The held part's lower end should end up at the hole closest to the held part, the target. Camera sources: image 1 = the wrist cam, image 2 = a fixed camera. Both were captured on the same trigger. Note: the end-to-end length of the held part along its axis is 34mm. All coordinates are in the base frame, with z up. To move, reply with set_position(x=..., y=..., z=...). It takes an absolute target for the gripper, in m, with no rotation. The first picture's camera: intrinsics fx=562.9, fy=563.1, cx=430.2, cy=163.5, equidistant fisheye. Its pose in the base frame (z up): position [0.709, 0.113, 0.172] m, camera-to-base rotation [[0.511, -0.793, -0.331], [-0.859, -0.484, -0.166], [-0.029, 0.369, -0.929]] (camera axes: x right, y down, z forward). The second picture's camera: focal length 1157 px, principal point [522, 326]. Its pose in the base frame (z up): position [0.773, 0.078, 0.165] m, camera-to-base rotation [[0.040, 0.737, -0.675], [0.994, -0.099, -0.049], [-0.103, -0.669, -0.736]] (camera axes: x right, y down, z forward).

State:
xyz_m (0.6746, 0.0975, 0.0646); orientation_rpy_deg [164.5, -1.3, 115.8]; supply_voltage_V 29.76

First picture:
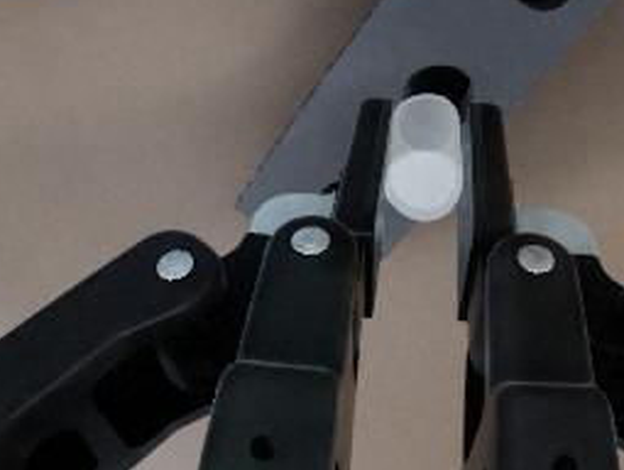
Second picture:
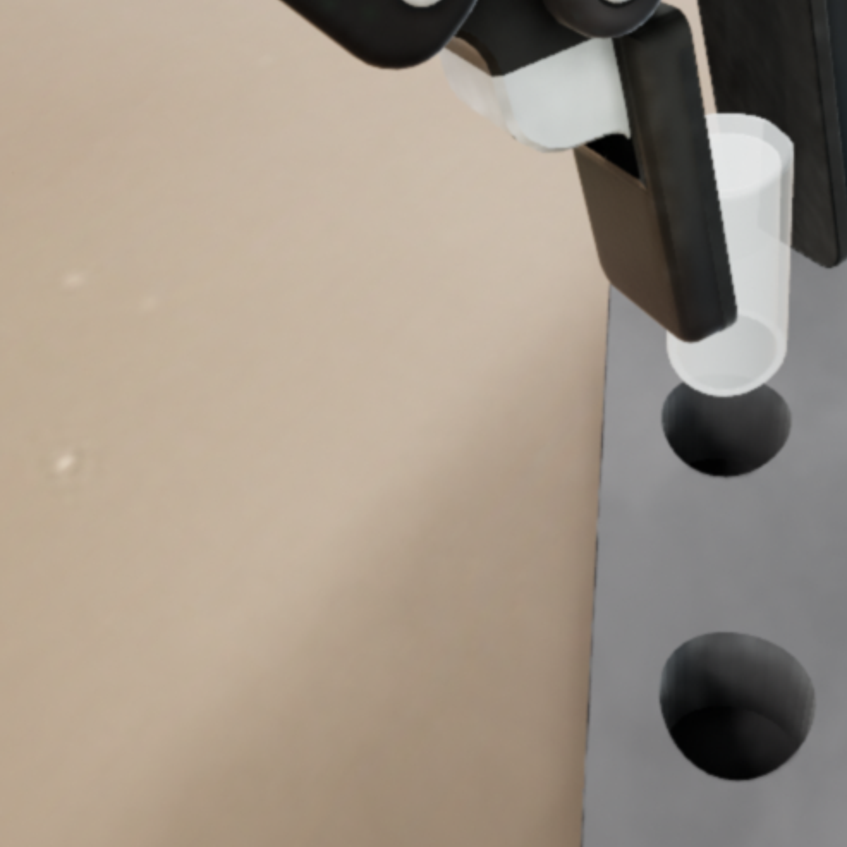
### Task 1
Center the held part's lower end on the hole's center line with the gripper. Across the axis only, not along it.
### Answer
set_position(x=0.6794, y=0.0970, z=0.0646)

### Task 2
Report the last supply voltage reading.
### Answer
29.76 V

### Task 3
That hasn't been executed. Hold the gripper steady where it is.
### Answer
set_position(x=0.6746, y=0.0975, z=0.0646)
